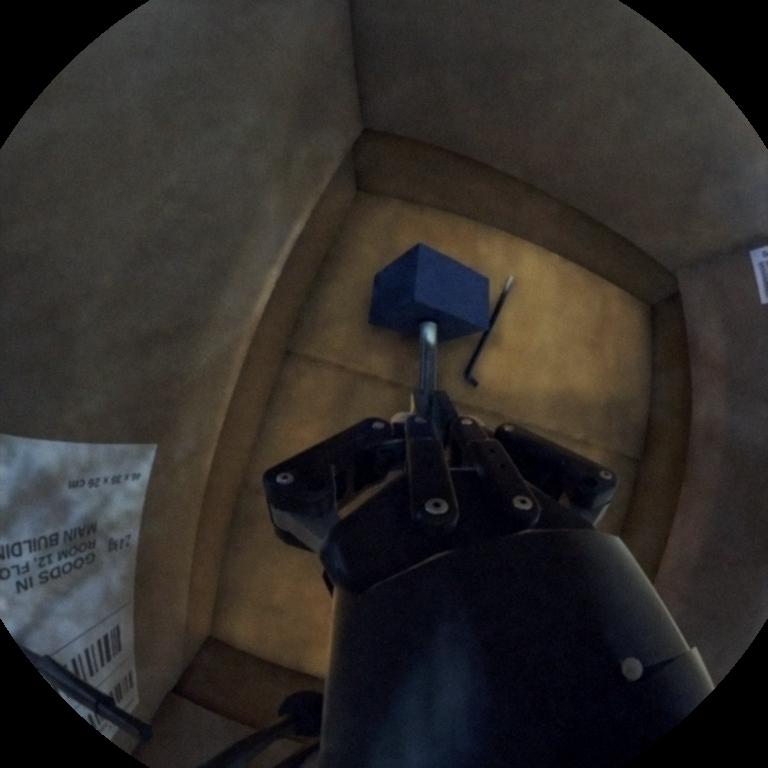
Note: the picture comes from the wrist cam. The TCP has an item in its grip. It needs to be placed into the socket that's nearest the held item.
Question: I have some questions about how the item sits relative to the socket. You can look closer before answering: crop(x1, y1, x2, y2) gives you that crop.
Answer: crop(370, 290, 470, 390)
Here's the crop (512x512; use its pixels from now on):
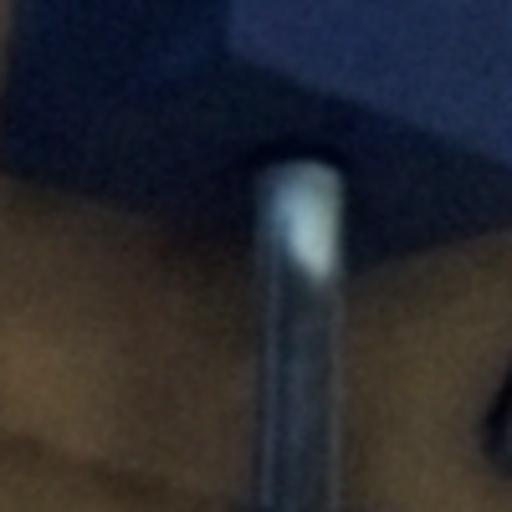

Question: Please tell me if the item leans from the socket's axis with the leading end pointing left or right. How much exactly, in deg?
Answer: 4 degrees left

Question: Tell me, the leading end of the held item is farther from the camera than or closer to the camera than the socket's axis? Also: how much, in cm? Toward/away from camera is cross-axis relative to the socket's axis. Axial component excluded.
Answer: 0.18 cm farther

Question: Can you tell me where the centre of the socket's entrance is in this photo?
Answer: (301, 162)

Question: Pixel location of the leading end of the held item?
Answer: (299, 175)

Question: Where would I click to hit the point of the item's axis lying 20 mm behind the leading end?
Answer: (296, 337)

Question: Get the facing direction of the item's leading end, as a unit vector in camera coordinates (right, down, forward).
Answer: [0.05, -0.99, 0.16]

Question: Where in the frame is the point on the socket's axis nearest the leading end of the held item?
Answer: (300, 170)

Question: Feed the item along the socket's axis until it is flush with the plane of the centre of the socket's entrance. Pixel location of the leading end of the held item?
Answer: (300, 167)
